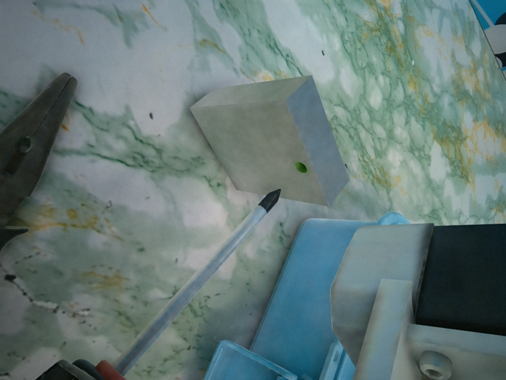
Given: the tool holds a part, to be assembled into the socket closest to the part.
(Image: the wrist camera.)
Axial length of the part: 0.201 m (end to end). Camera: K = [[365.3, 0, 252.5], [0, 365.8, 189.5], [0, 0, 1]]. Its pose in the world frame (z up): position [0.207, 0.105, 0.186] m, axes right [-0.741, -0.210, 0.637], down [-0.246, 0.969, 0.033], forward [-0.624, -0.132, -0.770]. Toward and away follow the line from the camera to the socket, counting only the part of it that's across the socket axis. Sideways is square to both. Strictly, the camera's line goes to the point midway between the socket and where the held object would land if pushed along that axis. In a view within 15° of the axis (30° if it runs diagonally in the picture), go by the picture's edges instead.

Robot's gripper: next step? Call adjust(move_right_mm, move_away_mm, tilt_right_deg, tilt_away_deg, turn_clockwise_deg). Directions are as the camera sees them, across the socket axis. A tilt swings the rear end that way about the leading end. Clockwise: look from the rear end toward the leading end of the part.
adjust(0.6, -7.4, 1, 1, 0)
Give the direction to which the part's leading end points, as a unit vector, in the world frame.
[-0.59, -0.81, 0.00]
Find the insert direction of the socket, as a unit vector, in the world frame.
[-0.58, -0.81, 0.00]
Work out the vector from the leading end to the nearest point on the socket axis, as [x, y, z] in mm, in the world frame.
[2.9, -2.0, 6.5]
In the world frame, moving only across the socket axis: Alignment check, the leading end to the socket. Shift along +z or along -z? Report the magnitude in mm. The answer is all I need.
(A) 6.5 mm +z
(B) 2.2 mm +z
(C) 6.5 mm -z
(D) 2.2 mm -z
A
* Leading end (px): [280, 189]
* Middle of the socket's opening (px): [301, 167]
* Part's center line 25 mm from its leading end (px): [248, 224]
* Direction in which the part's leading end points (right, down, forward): [0.61, -0.63, 0.48]
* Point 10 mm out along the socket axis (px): [289, 180]
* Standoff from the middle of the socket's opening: 12.4 mm
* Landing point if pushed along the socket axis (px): [294, 173]
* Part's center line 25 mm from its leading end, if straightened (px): [248, 225]
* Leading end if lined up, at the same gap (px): [286, 184]
